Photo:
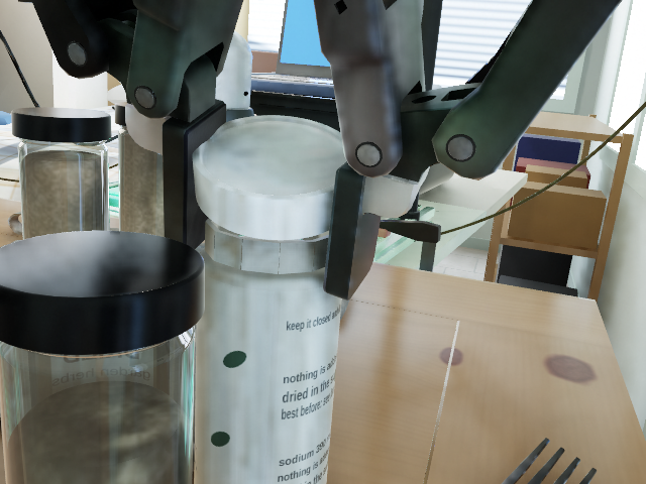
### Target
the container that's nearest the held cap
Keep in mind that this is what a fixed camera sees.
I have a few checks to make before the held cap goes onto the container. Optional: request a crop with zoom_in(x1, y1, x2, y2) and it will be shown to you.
zoom_in(140, 70, 430, 360)
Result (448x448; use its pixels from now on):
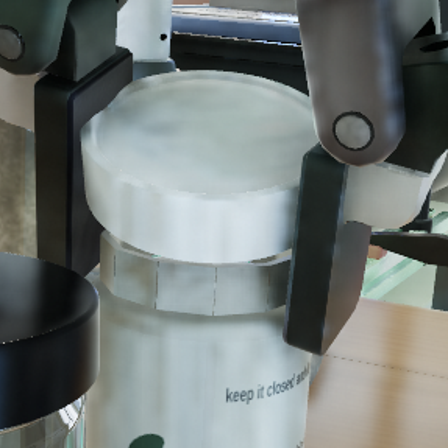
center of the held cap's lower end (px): (211, 189)
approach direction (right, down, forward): [-0.08, 0.96, 0.28]
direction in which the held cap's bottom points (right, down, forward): [-0.07, 0.79, 0.61]
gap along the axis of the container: 9.7 mm
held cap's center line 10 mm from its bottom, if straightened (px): (215, 130)
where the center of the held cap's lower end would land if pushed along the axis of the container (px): (207, 244)
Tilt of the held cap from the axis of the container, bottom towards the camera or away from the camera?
away
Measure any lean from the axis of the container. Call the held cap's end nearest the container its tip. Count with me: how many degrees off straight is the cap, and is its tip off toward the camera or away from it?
21.1 degrees, away from the camera.
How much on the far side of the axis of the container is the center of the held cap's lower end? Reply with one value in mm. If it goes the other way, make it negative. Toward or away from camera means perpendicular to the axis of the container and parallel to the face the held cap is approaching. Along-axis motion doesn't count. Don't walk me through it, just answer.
-4.4
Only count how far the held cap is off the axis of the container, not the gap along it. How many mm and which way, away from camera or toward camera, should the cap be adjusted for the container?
4.4 mm away from the camera.
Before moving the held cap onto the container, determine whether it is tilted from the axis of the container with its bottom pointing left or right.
right
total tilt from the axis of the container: 21.2°
